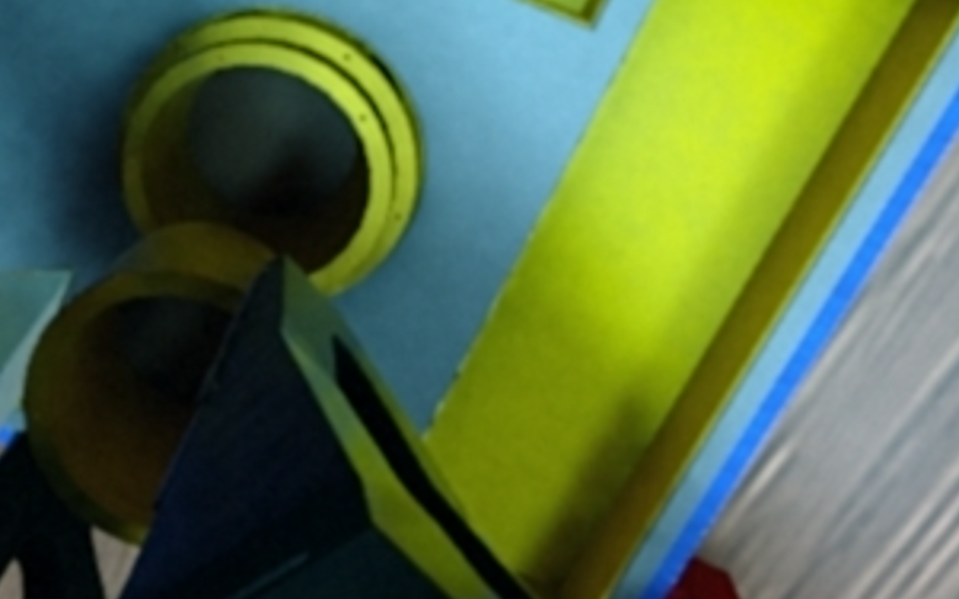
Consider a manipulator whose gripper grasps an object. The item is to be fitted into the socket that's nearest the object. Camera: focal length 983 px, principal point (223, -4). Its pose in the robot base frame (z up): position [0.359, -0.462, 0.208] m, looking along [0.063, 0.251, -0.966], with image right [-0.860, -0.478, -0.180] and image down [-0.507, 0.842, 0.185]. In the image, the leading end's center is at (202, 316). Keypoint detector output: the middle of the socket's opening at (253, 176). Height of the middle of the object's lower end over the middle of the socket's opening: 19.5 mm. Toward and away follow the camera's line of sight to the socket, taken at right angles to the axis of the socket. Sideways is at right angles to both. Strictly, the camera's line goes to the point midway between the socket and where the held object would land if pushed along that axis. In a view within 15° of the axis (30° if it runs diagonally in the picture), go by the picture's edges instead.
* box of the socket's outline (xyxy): [140, 63, 371, 284]
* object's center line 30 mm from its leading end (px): (170, 415)
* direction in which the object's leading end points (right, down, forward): [0.13, -0.14, 0.98]
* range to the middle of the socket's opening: 18.5 cm
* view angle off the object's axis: 28 degrees
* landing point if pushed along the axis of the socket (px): (223, 265)
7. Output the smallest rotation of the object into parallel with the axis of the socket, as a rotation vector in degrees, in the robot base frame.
[-4, 1, 0]
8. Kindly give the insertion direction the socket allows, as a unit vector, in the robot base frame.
[0.00, 0.00, -1.00]
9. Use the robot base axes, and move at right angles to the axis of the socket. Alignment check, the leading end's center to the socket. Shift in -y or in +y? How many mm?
-y, 18.6 mm
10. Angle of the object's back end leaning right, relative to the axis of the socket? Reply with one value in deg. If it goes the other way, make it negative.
2
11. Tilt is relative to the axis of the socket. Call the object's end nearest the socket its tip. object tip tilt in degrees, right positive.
-2
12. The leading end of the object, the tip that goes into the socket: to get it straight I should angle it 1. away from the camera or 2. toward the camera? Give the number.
2
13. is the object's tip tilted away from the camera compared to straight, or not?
yes
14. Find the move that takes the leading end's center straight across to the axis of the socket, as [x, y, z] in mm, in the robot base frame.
[3.8, -18.6, 0.0]
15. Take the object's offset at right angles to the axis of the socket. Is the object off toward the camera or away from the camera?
away from the camera
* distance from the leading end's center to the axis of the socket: 19.0 mm
